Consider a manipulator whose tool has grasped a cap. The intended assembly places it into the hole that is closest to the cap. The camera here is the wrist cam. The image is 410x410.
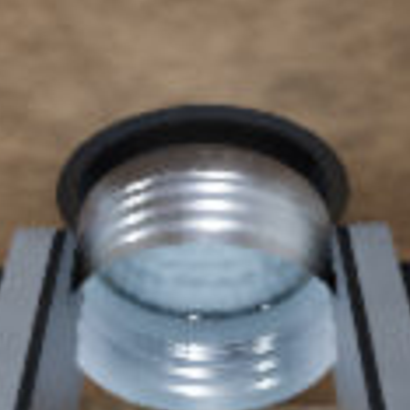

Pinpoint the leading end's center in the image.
(204,235)

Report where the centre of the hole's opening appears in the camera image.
(203,204)

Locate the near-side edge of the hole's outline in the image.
(200,119)

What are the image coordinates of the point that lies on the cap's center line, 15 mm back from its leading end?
(204,317)

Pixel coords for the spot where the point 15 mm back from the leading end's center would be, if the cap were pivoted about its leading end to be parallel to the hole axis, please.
(208,328)

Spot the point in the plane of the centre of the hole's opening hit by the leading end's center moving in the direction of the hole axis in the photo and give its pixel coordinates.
(203,204)

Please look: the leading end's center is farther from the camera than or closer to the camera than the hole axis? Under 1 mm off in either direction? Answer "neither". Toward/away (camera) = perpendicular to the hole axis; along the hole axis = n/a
neither

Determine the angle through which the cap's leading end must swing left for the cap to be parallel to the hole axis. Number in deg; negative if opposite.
+1.5

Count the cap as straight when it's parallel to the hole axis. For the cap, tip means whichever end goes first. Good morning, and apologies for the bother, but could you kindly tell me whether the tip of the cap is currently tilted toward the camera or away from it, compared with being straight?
Away

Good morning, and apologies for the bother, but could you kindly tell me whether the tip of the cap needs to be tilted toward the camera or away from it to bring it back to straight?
Toward

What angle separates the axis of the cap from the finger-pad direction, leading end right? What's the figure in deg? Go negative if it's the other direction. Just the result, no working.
-0.3
